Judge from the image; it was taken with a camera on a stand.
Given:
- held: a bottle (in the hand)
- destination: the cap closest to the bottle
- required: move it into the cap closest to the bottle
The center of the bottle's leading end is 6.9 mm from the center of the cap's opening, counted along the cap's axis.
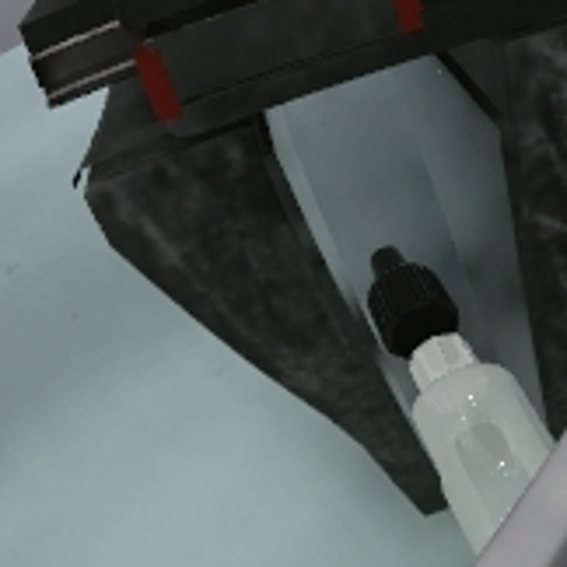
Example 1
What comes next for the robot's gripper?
It's lined up and straight, so slide it straight in.
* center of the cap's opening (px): [423, 331]
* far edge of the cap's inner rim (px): [434, 351]
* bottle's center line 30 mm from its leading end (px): [508, 482]
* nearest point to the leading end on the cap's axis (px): [436, 356]
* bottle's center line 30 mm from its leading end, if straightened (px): [511, 479]
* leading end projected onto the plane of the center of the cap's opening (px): [425, 332]
